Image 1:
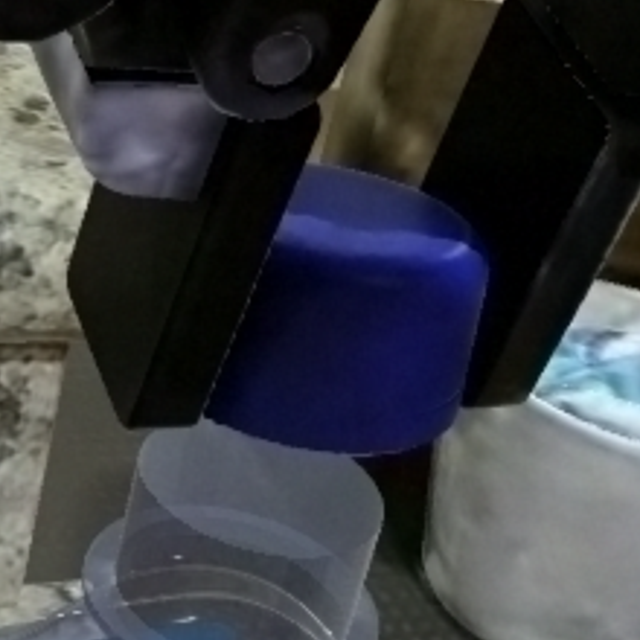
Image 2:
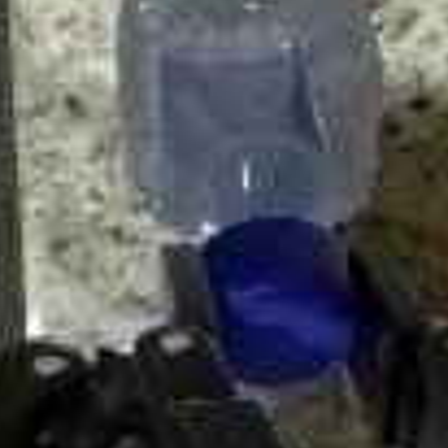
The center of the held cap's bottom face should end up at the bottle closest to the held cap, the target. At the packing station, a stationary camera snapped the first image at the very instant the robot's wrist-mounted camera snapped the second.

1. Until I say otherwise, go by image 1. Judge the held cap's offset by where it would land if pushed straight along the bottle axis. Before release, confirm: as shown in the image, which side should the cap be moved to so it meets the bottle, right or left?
Left

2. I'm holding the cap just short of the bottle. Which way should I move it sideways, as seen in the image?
Left.

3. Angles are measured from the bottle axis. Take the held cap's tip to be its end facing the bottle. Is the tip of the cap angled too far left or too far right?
Too far right

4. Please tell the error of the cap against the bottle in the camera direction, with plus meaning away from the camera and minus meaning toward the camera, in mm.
+1.5 mm

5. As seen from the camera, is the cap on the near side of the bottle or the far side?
far

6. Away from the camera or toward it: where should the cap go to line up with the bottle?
Toward it

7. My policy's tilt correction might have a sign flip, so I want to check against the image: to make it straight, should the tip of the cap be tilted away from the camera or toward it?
The tip should be tilted away from the camera.

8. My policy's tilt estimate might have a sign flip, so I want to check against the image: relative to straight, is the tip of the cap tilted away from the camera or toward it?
The tip is tilted toward the camera.
